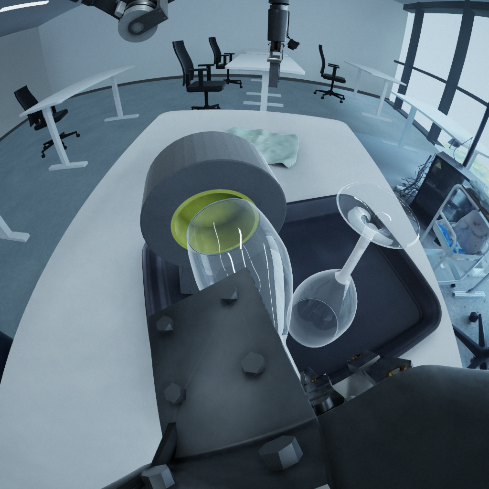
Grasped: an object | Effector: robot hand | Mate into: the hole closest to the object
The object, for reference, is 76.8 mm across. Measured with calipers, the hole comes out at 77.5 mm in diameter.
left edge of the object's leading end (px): (187, 241)
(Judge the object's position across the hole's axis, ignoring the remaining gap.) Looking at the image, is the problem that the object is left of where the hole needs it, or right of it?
It's right of it.
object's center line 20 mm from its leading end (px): (231, 245)
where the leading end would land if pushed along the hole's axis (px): (222, 221)
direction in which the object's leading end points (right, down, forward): [-0.36, -0.73, 0.58]
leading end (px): (224, 229)
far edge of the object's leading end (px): (228, 251)
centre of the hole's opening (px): (215, 225)
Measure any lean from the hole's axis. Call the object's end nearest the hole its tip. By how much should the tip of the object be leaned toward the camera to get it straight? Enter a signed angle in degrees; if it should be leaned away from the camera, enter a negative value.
-2°
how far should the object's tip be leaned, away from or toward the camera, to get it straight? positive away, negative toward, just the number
+2°
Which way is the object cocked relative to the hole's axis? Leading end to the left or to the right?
left
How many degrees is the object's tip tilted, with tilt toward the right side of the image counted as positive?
-8°
